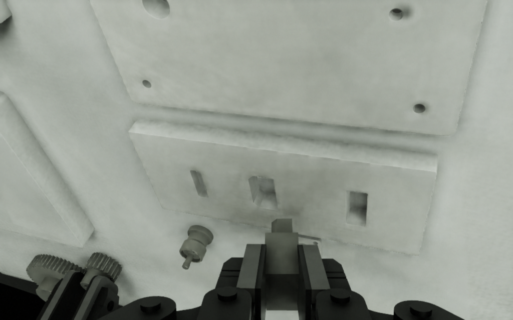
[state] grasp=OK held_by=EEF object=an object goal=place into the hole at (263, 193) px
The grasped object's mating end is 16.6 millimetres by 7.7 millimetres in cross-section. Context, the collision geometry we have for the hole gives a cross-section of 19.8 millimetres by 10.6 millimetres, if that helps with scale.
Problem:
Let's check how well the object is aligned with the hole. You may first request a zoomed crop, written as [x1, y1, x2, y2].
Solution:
[190, 120, 380, 310]
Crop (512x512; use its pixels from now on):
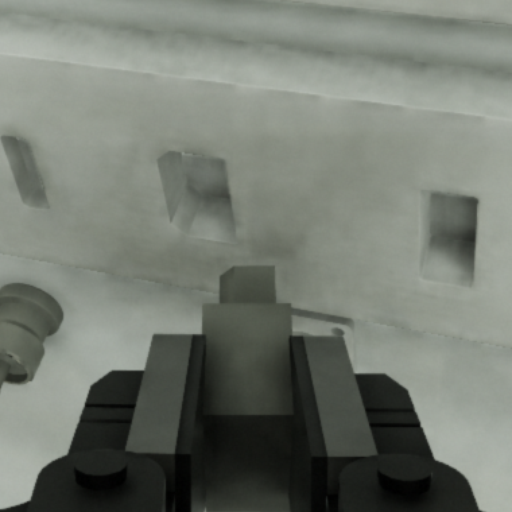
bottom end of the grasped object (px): [248, 305]
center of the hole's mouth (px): [196, 198]
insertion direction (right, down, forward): [0.30, -0.71, 0.64]
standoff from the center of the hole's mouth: 13.1 mm
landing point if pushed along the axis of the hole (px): [271, 234]
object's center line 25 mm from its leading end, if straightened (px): [196, 461]
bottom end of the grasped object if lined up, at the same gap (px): [169, 268]

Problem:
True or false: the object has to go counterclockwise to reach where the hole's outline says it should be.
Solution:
True.

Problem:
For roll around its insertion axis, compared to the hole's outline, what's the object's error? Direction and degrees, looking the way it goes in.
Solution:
Clockwise 3°

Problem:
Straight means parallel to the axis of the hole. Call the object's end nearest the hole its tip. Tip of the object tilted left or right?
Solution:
Left

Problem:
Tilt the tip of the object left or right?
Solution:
Right

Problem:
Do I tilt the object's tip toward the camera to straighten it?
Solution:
Yes.

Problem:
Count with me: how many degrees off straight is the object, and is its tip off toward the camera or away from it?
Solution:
12 degrees, away from the camera.

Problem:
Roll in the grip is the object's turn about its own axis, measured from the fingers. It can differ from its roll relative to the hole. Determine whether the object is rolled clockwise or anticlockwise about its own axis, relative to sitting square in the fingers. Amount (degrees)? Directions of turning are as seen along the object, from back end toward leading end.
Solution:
anticlockwise, 1°

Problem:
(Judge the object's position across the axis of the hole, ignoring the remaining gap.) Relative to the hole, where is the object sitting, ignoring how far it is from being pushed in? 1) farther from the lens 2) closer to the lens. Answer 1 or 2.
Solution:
1

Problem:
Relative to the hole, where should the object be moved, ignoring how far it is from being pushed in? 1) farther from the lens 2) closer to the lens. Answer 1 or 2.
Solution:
2
